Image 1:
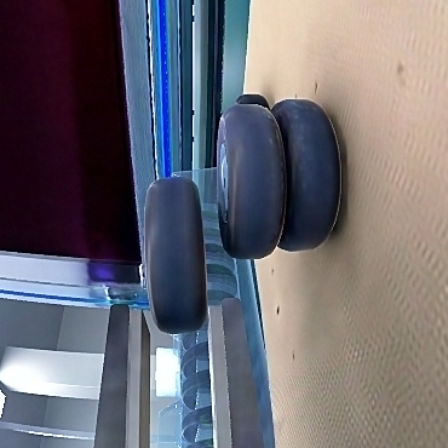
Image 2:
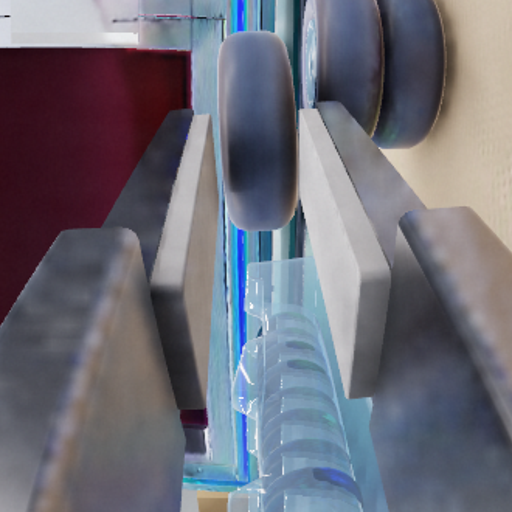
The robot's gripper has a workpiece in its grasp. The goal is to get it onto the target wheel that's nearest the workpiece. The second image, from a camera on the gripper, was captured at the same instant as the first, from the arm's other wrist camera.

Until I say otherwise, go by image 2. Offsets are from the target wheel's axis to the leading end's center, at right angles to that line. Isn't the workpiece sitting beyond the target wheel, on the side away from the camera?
No
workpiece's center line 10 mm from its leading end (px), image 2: [244, 132]
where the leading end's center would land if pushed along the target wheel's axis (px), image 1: [222, 253]
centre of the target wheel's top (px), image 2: [308, 63]
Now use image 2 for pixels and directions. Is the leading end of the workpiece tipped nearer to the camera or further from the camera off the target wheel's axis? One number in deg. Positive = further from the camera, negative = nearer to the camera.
1
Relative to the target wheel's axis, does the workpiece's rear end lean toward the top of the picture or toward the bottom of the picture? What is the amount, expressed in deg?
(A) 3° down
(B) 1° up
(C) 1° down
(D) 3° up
A
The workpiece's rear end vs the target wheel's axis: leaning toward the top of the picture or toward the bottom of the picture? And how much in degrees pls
3° down
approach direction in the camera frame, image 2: [1.00, 0.00, 0.02]
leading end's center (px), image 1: [203, 253]
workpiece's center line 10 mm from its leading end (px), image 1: [167, 256]
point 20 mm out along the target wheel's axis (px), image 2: [226, 63]
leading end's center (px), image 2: [289, 129]
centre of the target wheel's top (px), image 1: [221, 182]
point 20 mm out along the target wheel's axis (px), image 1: [150, 183]
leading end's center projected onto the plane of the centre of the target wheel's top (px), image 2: [314, 129]
